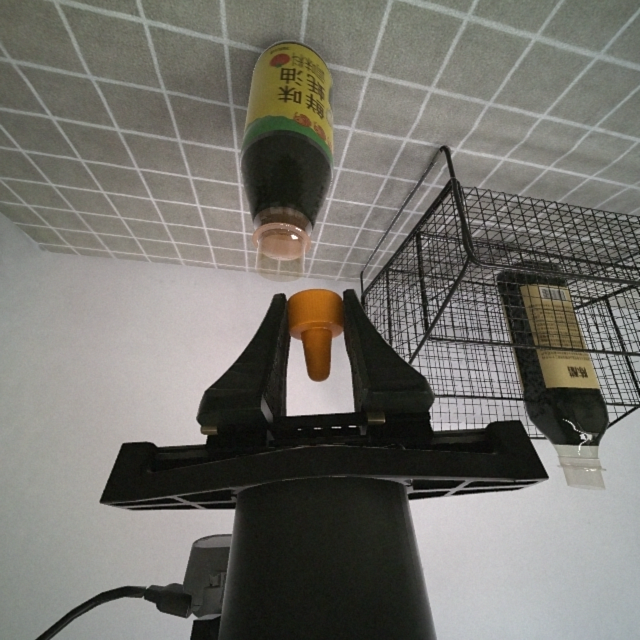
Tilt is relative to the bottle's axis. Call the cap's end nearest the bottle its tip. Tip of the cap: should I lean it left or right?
Right.
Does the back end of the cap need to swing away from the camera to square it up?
Yes
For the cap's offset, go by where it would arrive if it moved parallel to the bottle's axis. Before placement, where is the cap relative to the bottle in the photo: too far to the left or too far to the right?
It's too far to the right.
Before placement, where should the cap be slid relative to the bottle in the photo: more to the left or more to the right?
It should be slid more to the left.
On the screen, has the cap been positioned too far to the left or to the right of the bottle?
It has been positioned too far to the right.
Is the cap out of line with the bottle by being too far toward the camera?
No
